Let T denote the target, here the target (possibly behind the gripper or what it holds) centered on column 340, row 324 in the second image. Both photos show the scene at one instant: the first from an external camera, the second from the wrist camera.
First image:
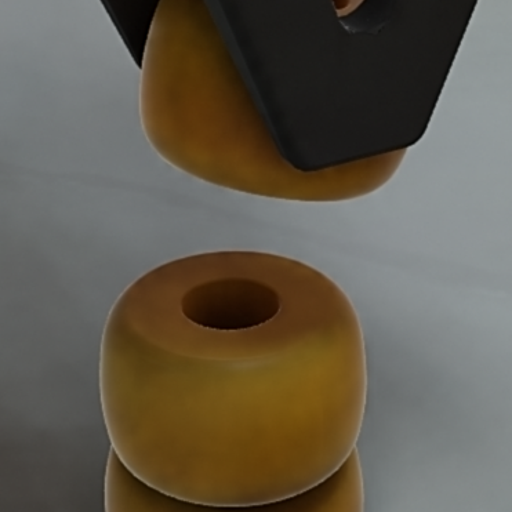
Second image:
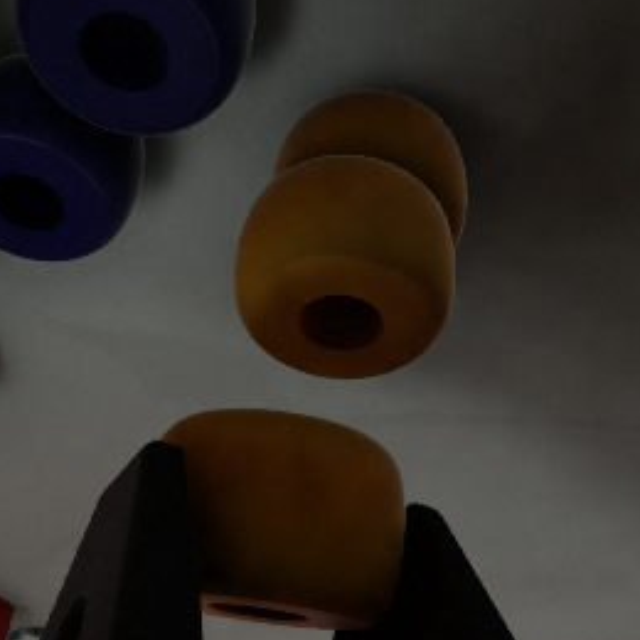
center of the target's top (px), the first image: (230, 302)
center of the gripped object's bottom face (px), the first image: (265, 165)
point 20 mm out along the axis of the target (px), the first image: (224, 137)
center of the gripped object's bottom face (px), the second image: (282, 442)
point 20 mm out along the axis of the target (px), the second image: (331, 460)
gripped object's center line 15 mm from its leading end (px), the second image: (262, 578)
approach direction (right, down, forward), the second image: [0.08, -0.78, 0.63]
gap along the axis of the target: 19 mm
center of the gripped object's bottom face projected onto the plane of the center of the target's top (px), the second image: (296, 317)
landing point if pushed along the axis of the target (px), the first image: (269, 319)
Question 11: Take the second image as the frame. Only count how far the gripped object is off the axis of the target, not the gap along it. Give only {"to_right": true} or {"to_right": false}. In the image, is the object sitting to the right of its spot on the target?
{"to_right": false}
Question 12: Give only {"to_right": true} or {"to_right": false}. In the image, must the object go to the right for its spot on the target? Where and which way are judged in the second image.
{"to_right": true}
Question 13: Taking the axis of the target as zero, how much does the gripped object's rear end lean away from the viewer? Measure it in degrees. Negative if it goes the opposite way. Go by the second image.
16.7
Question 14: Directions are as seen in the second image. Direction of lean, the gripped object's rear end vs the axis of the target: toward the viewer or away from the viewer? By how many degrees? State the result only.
away, 16.7 deg
